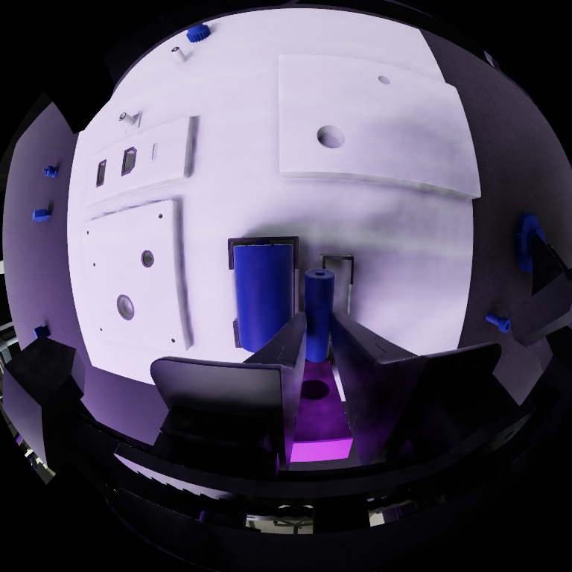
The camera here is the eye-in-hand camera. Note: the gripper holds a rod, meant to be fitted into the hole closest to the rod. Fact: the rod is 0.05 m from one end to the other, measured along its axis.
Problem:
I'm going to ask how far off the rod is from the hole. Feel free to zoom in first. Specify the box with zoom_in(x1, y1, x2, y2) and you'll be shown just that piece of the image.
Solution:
zoom_in(230, 220, 410, 400)
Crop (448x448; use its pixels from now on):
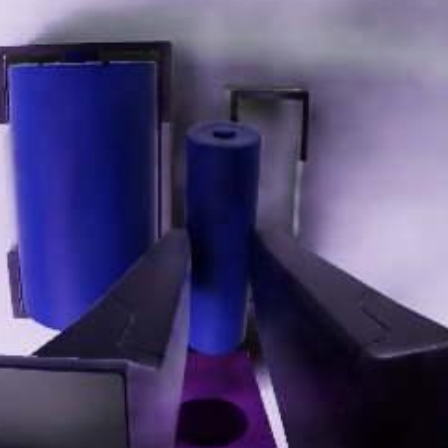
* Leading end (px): [213, 334]
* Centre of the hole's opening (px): [208, 421]
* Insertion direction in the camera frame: [0.02, 0.98, 0.20]
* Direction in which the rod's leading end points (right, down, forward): [0.02, 0.91, 0.40]
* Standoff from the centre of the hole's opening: 20.1 mm
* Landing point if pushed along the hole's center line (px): [210, 402]
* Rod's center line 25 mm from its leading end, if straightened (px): [216, 234]

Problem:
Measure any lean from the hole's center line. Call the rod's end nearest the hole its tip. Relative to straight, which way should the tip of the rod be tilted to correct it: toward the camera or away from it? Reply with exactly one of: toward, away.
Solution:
toward

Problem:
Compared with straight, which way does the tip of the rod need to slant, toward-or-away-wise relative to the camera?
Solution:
Toward the camera

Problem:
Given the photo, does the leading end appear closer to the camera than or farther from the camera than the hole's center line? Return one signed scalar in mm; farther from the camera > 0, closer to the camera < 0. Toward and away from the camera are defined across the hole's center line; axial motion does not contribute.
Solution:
7.5

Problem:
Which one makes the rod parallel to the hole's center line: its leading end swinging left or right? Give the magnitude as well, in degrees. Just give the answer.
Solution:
2° right
